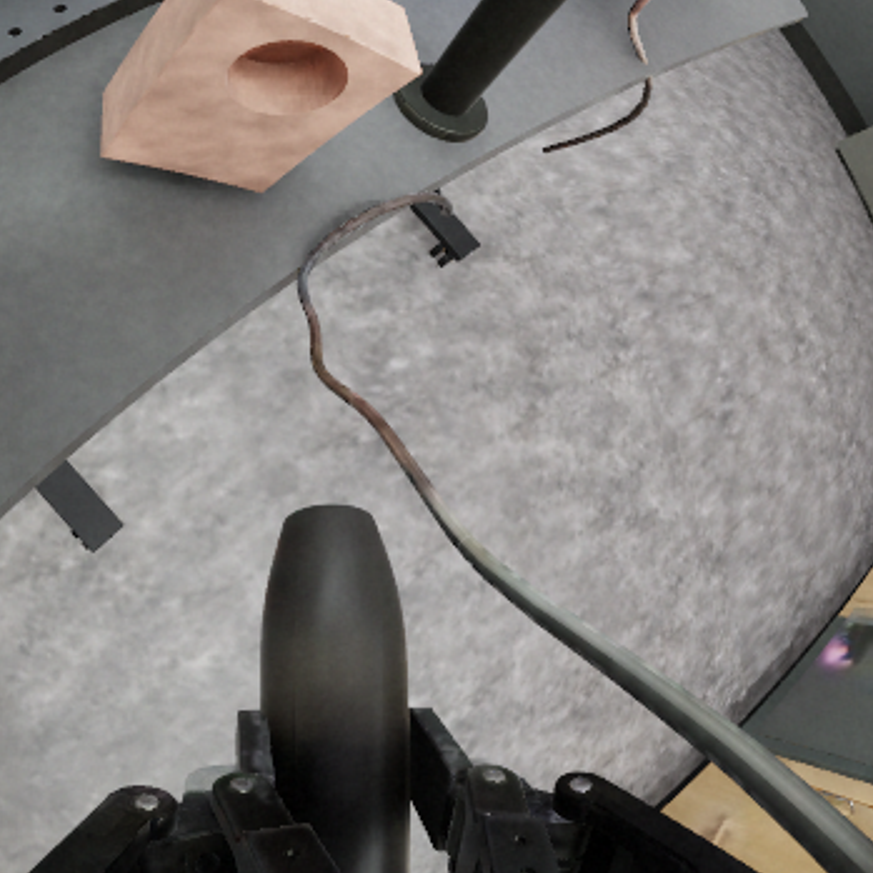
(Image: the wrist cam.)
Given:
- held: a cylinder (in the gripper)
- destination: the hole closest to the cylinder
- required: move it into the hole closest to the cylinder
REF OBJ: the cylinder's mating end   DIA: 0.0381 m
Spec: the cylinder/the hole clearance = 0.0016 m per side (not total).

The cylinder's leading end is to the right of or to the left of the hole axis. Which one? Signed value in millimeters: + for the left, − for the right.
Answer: -0.6
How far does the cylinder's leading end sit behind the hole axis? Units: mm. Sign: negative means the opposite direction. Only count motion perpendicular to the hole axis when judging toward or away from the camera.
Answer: 1.8
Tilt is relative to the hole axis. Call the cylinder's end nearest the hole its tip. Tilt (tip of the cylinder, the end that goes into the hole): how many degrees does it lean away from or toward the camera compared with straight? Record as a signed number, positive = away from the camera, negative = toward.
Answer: 17°
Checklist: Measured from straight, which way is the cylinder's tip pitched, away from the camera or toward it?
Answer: The tip is pitched 17° away from the camera.
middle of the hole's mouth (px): [287, 79]
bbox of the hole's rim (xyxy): [225, 40, 348, 114]
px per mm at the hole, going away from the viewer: 1.8
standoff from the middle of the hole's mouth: 153.0 mm
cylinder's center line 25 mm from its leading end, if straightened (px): [332, 607]
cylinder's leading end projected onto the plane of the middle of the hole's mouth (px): [289, 83]
